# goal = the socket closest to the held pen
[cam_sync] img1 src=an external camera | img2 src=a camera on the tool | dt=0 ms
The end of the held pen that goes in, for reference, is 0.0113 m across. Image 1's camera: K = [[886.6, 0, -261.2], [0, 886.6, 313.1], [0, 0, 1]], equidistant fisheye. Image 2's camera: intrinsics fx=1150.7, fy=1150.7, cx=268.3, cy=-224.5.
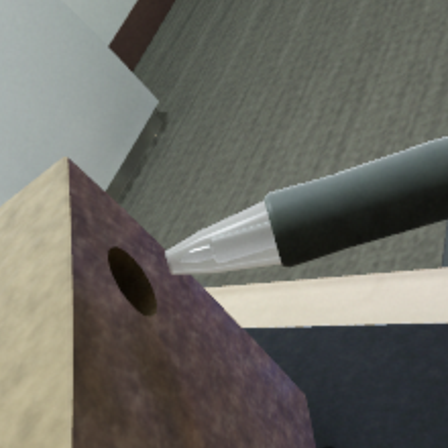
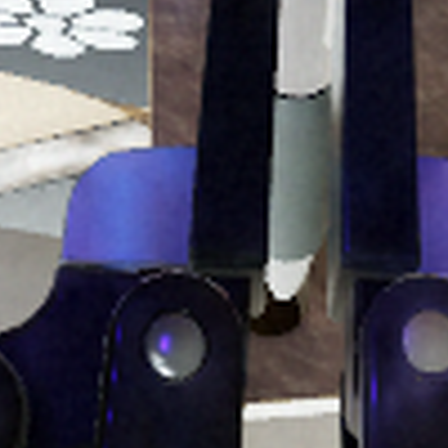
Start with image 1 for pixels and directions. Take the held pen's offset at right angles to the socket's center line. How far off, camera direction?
1 mm too close to the camera.

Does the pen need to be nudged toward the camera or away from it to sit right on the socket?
Away from it

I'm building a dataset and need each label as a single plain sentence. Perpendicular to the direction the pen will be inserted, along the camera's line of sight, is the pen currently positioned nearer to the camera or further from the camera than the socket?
It is positioned nearer to the camera.

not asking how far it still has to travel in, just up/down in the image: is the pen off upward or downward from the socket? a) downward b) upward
a

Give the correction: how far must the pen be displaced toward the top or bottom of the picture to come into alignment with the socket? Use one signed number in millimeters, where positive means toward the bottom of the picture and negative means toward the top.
-1 mm

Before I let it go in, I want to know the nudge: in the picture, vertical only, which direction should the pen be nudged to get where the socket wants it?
Up

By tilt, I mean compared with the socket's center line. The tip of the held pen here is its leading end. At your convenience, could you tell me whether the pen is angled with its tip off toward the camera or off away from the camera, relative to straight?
Toward

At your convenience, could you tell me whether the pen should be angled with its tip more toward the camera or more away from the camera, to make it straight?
Away

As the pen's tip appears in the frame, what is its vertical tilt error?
Tip tilted up

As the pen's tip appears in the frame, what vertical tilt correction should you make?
Tip tilted down

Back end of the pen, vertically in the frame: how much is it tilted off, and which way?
17°, down
